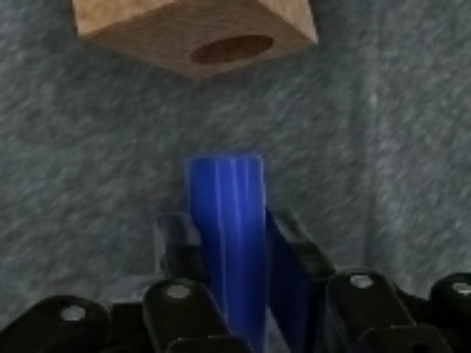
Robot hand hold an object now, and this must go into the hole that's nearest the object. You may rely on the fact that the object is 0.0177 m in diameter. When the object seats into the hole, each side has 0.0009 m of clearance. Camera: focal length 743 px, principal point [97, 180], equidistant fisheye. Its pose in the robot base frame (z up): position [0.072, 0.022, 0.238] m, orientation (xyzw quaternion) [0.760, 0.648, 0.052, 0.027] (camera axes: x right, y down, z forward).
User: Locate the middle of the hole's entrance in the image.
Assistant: [232, 50]
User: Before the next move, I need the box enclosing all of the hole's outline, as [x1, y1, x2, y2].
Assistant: [189, 34, 274, 64]
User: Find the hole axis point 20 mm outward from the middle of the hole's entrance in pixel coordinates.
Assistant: [250, 137]
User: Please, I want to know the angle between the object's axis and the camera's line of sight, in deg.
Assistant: 90
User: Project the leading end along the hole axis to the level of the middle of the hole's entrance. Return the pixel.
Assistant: [206, 67]
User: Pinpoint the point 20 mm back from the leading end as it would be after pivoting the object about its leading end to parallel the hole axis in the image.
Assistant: [239, 242]
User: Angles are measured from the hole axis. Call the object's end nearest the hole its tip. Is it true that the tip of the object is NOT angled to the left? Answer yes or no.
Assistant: yes
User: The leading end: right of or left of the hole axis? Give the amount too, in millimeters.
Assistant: 6.6 mm left
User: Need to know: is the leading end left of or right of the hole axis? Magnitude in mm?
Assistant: 6.6 mm left
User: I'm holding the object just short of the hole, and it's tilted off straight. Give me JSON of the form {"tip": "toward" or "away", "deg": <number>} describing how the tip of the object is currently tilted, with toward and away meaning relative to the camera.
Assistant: {"tip": "toward", "deg": 8}
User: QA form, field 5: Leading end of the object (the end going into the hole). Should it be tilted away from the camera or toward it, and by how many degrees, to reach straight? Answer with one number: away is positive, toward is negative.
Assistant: 8°
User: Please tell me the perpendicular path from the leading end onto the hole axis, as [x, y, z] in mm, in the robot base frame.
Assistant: [-2.7, 4.3, 10.6]
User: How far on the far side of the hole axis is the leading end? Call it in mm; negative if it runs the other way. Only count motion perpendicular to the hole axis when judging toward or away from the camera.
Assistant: 9.7
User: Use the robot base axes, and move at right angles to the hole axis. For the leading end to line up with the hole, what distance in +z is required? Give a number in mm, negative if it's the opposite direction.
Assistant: 10.6
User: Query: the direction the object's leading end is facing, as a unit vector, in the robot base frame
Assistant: [-0.99, 0.11, -0.09]
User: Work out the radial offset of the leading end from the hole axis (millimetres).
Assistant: 11.7
